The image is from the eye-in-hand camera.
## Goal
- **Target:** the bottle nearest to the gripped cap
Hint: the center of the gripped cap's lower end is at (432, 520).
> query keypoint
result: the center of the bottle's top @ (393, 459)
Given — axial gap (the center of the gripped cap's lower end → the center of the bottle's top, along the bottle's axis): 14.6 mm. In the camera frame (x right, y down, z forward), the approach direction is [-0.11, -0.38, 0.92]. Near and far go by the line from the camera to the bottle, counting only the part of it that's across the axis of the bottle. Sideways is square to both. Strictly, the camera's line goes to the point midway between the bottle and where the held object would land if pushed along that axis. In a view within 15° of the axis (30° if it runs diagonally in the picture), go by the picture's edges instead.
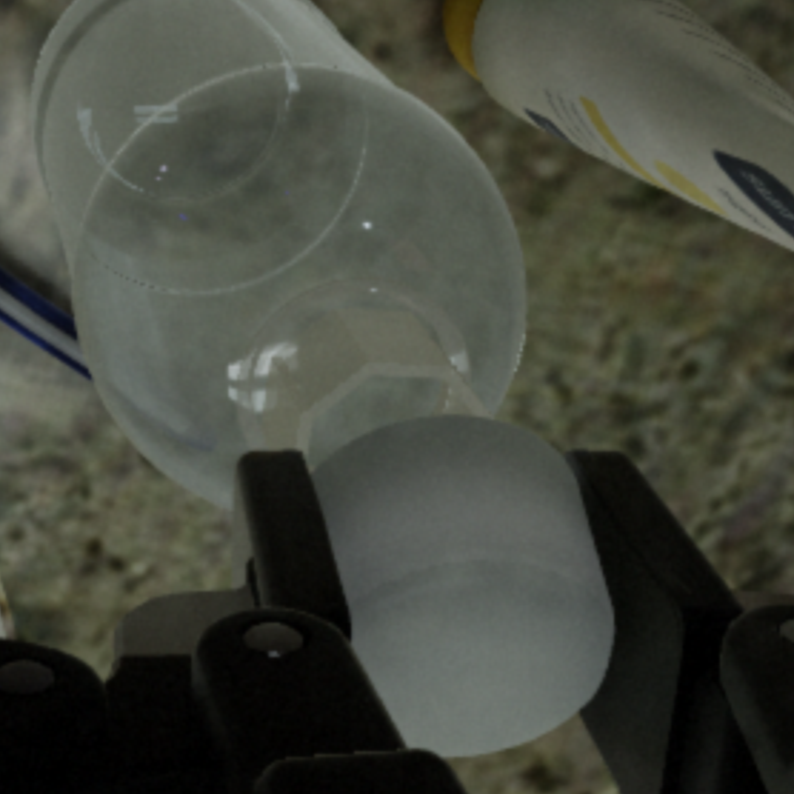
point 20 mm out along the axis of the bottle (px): (445, 551)
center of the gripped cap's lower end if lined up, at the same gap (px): (430, 524)
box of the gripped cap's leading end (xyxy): [287, 413, 579, 616]
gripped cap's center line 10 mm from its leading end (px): (448, 597)

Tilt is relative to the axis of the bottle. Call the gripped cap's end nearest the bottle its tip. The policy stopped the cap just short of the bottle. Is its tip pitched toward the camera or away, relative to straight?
Its tip is pitched toward the camera.
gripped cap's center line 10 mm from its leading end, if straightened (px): (461, 571)
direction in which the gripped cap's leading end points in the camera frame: [-0.02, -0.64, 0.77]

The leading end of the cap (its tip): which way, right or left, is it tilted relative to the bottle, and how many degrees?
Right, 13°

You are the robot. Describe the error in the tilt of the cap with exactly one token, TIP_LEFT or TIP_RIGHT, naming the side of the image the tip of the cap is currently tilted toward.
TIP_RIGHT
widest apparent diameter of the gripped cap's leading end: 295 px
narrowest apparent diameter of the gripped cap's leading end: 199 px

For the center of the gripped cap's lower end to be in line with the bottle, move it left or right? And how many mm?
0.4 mm left
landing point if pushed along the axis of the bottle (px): (395, 455)
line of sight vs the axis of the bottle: 30 degrees
